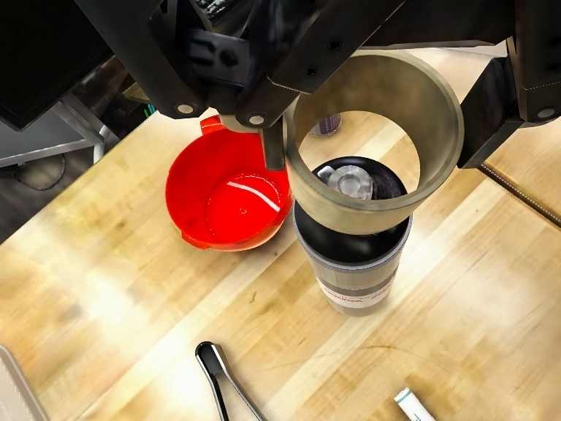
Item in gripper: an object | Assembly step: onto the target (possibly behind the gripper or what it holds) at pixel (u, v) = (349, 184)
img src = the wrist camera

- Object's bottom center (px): (357, 166)
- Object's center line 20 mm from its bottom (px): (362, 150)
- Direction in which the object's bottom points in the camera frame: [0.06, 0.24, 0.97]
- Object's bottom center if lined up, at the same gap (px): (348, 160)
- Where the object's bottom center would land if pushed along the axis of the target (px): (357, 190)
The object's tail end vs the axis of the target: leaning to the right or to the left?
Right
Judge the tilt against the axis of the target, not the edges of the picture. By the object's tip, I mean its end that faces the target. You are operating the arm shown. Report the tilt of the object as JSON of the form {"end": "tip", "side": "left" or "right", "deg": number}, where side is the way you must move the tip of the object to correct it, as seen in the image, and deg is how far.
{"end": "tip", "side": "right", "deg": 6}
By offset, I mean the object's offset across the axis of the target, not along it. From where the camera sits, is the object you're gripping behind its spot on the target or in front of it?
In front
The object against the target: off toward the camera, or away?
toward the camera
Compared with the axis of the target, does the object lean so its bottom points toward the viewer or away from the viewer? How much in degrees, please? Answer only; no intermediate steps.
Away, 7 deg
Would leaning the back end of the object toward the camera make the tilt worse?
Yes
